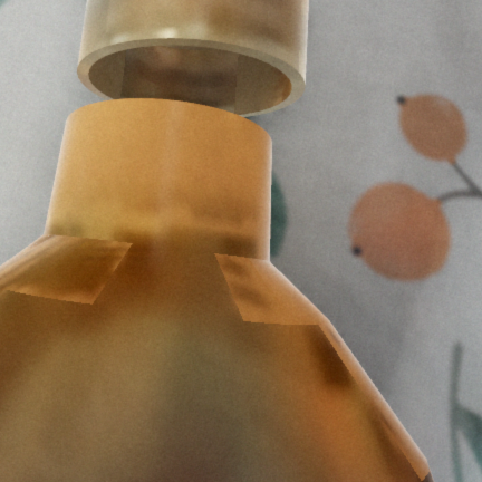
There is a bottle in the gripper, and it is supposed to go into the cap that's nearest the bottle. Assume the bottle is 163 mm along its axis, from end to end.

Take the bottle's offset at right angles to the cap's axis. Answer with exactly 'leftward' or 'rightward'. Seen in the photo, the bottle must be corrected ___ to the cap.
rightward
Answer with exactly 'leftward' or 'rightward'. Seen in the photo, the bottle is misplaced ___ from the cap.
leftward
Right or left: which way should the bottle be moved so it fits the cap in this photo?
right
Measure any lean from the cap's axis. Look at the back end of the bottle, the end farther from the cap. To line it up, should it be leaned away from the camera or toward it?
Away
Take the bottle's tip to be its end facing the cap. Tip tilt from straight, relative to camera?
8° away from the camera.
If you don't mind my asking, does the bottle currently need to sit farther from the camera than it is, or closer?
farther
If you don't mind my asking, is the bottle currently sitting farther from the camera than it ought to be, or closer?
closer
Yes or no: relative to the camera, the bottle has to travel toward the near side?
No
